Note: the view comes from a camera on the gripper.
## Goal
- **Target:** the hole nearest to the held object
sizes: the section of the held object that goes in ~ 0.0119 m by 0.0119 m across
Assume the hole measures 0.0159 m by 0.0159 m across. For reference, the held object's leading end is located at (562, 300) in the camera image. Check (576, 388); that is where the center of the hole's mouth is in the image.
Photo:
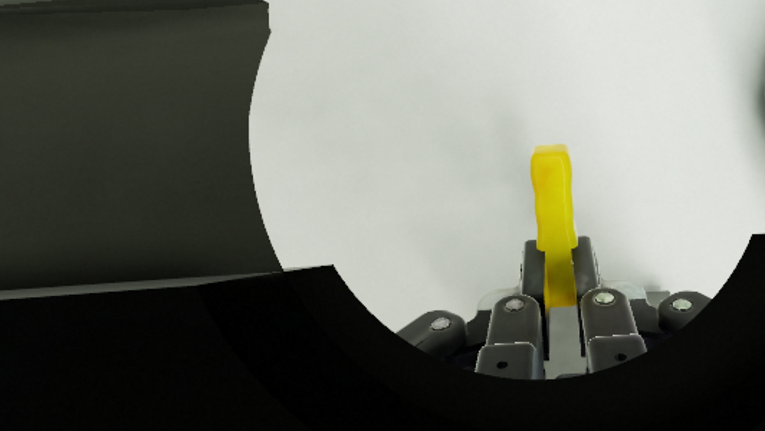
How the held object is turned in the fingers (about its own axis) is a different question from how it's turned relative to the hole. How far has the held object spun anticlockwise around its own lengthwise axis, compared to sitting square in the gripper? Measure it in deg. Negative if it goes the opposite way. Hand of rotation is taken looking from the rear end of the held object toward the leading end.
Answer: -3

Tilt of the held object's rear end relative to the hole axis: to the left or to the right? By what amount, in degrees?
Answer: 0°

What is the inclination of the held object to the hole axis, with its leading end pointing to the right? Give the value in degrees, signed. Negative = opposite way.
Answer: 0

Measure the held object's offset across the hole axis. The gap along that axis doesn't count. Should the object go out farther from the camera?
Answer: No

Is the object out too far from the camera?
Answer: Yes
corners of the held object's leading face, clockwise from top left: (546, 292), (578, 290), (578, 309), (545, 310)
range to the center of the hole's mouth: 21.7 cm
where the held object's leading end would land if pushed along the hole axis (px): (569, 382)
